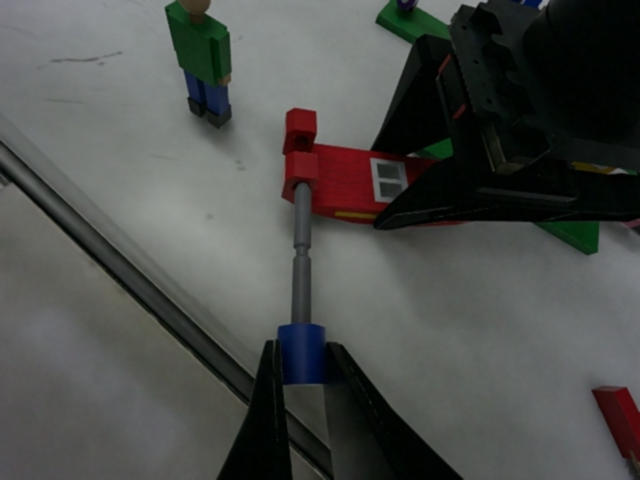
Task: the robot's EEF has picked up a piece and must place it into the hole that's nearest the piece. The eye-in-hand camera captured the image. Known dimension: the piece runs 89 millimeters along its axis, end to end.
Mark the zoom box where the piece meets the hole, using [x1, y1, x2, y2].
[230, 90, 400, 260]
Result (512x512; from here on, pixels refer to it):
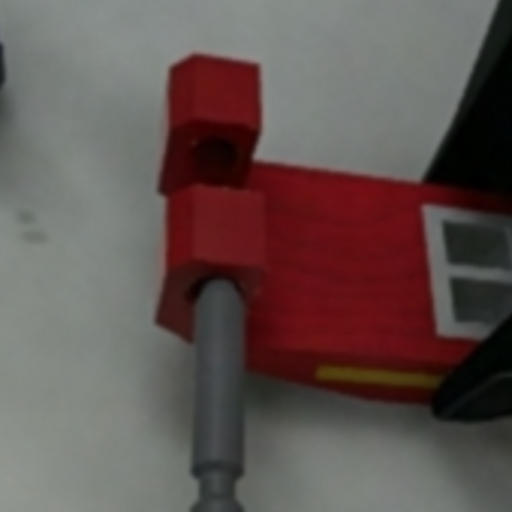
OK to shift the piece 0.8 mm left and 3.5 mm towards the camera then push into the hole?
Not yet. That move goes the wrong way. Swing the piece's rear end 7 degrees away from the camera, pivoting on its leading end. Shift the piece 0.8 mm left and 3.5 mm away from the camera. Then push it straight in.
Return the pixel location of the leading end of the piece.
(220, 287)
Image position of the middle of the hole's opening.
(214, 156)
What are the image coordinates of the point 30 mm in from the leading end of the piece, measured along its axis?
(217, 447)
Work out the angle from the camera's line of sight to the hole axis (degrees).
50 degrees
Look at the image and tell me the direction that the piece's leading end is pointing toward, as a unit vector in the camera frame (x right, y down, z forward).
[-0.02, -0.88, 0.47]
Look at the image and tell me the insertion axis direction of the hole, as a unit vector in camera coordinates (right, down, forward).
[-0.03, -0.93, 0.36]
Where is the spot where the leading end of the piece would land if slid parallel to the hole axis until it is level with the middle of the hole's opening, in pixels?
(218, 143)
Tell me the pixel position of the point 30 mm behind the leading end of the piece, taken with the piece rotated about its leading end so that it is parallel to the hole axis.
(221, 456)
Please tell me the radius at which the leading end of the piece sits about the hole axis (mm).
3.6 mm
